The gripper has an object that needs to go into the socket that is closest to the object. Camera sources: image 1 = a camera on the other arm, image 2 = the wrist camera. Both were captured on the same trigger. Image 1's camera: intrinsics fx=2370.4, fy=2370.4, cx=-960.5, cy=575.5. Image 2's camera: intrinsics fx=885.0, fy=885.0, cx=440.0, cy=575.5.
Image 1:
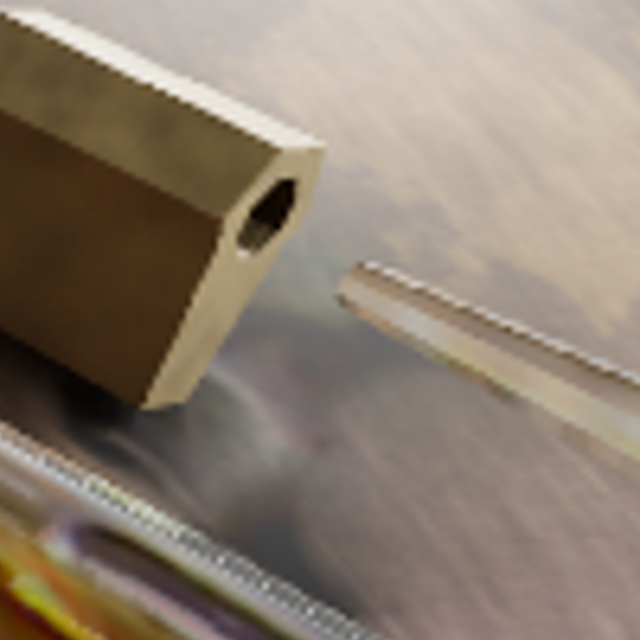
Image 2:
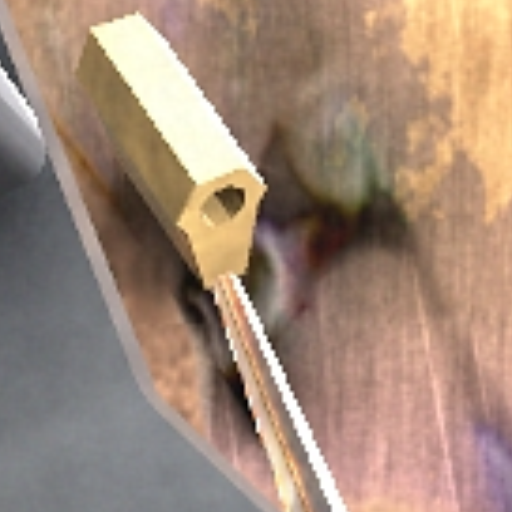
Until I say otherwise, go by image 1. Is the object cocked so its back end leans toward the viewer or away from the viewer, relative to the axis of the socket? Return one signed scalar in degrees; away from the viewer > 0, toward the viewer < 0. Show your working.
If it were straight, the object would be seen about 71° from end-on
It's seen about 57° from end-on
Its back end leans 71 - 57 = 14° toward the viewer, so its leading end points away from the viewer
=> -14
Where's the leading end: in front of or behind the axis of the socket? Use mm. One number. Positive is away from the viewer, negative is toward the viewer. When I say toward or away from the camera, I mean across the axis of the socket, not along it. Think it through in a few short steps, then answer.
Image 1: leading end at (354, 283), socket at (267, 217)
Image 2: leading end at (225, 282), socket at (222, 206)
Let g be the gap along the axis, d the offset away from image 1's camera, and s the offset downward in image 1
s ≈ 2.2 mm
In image 1 it looks 12.4 mm out along the axis: 0.93 g + 0.37 d = 12.4
In image 2 it looks -8.7 mm across the axis (right is positive): 0.82 d - 0.57 s = -8.7
Solving: g = 16.9 mm, d = -9.1 mm
=> -9.1
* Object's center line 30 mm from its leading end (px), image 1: (575, 394)
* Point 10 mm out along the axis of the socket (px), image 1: (338, 253)
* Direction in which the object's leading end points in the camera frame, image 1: [-0.38, -0.51, 0.77]
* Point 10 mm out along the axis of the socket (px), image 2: (246, 241)
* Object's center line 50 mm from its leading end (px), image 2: (304, 485)
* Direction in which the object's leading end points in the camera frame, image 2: [-0.38, -0.89, 0.26]
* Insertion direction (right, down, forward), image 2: [-0.56, -0.82, 0.13]
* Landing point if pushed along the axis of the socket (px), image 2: (184, 221)
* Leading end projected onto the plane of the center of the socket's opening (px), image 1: (231, 220)
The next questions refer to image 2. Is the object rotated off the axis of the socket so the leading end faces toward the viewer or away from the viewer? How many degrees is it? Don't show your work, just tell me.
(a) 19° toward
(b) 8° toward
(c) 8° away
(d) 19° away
c
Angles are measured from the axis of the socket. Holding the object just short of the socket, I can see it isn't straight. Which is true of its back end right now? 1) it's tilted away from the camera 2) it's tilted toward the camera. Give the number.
2
